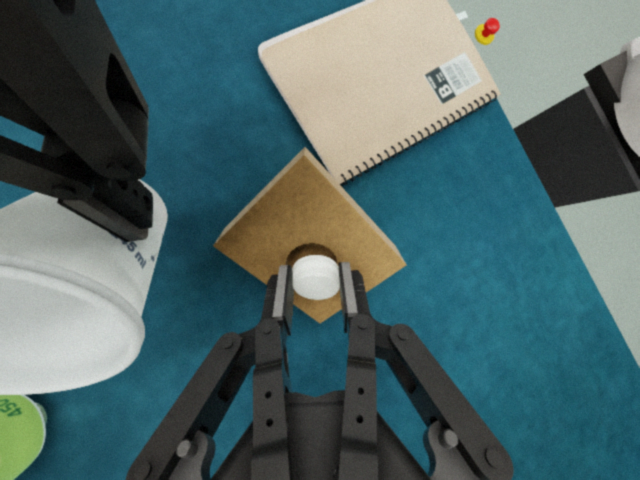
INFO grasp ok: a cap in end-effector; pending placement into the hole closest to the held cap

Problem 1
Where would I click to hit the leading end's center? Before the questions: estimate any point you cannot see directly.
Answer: (315, 269)
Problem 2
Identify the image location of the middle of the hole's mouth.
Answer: (311, 265)
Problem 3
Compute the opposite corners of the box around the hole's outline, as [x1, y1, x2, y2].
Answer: [285, 243, 337, 285]
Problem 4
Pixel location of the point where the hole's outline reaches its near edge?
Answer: (311, 243)
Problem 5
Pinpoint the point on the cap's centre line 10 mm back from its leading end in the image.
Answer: (315, 281)
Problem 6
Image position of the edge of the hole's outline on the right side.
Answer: (337, 264)
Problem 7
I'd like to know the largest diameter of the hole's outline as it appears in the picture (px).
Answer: 52
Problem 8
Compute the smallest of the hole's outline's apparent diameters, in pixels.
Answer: 42
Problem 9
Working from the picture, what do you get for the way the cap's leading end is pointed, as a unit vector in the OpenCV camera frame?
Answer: [-0.02, -0.71, 0.71]
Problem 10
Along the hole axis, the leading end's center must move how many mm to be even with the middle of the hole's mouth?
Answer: 5.4 mm
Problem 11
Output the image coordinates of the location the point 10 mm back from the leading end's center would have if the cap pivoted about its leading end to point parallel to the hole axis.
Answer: (315, 278)
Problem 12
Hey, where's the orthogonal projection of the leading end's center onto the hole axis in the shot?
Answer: (311, 270)
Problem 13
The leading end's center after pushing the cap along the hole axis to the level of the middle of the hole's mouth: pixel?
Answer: (315, 264)
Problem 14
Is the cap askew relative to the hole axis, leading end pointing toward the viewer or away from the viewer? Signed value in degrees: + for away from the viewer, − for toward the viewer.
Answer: -15
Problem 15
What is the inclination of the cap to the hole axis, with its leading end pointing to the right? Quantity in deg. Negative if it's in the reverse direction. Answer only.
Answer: +1
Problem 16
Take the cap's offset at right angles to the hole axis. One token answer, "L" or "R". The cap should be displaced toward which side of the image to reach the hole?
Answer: L
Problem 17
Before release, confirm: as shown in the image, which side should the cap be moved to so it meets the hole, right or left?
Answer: Left
